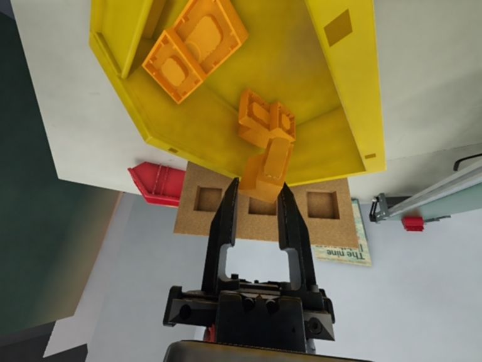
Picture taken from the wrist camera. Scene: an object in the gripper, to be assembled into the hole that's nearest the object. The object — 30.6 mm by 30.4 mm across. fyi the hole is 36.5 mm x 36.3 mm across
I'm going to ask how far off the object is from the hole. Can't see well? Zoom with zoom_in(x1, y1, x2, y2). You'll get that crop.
zoom_in(200, 120, 320, 240)
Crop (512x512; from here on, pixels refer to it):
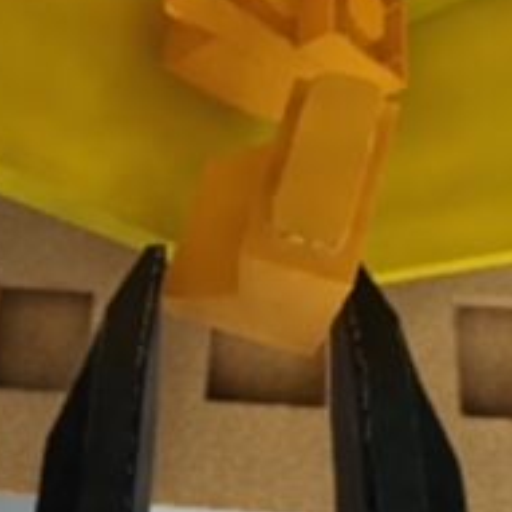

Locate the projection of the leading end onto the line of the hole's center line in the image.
[273, 275]

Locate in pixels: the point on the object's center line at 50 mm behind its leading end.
[270, 141]

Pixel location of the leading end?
[258, 265]

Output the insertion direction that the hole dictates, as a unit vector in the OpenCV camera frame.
[0.11, 0.33, 0.94]

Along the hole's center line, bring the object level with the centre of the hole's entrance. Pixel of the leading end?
[255, 337]

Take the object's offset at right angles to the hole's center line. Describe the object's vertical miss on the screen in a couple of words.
Too far up

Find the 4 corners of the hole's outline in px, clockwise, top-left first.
[209, 285], [326, 289], [327, 408], [202, 400]

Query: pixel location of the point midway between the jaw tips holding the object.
[249, 250]

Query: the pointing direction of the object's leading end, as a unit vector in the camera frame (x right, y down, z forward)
[0.09, 0.34, 0.94]

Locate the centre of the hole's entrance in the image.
[265, 344]

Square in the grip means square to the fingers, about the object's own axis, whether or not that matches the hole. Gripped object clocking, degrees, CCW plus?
-15.8°

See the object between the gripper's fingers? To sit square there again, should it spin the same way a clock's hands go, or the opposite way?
It should spin the opposite way to a clock's hands, by 15.8°.

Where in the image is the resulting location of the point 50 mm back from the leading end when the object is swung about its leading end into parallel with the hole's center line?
[263, 144]

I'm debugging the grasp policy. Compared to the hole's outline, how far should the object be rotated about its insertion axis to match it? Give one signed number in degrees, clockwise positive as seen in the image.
-14.5°
